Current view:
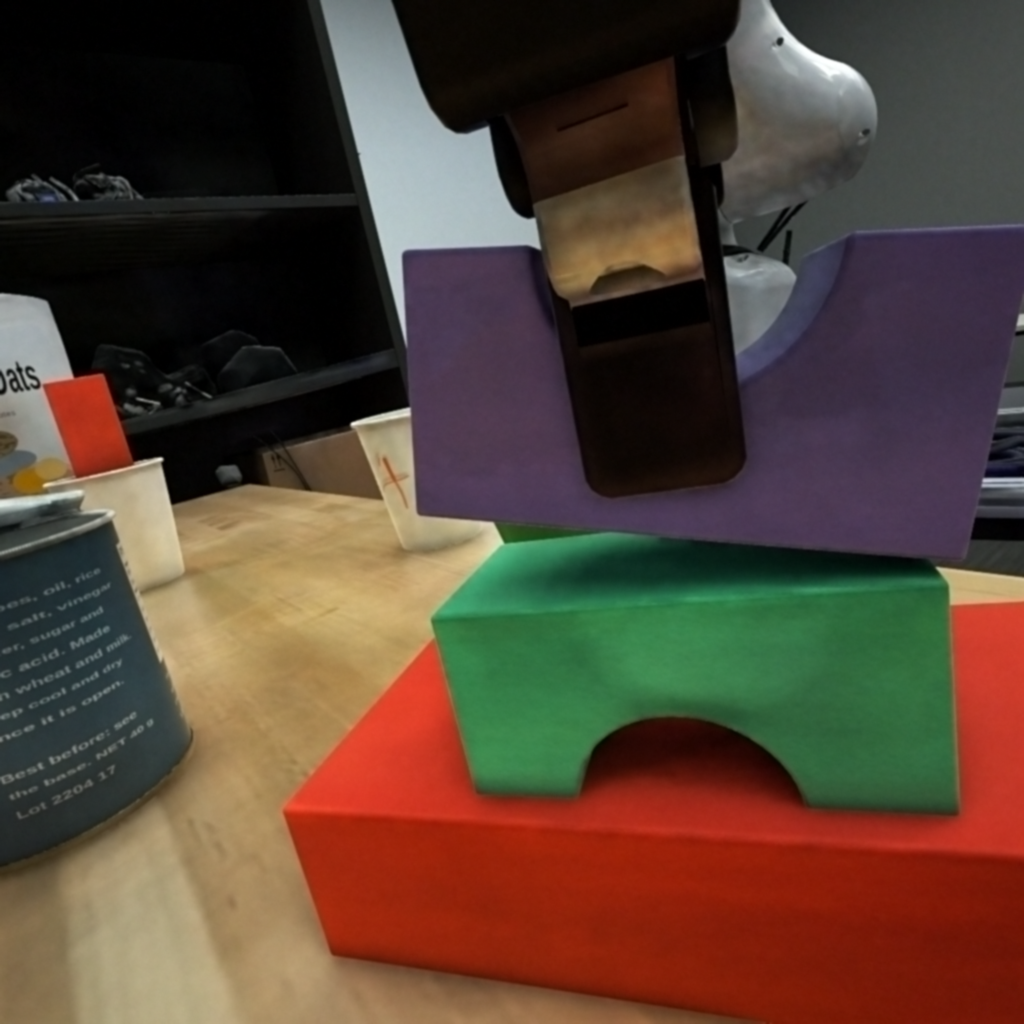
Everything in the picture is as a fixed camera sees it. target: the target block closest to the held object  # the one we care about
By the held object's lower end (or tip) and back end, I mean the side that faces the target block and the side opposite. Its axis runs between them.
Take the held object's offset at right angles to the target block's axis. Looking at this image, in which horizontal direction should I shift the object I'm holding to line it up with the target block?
To the left.
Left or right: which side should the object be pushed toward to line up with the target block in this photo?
left
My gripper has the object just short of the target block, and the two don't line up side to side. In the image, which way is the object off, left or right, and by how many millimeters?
Right, 1.6 mm
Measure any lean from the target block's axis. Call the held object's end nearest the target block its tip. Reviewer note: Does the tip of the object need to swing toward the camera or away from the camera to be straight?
The tip needs to swing 2° toward the camera.
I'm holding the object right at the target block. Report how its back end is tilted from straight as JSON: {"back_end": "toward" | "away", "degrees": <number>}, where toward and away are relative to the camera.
{"back_end": "toward", "degrees": 2}
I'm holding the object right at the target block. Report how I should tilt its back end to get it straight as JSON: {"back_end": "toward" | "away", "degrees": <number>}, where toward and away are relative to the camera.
{"back_end": "away", "degrees": 2}
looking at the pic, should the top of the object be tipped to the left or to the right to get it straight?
left
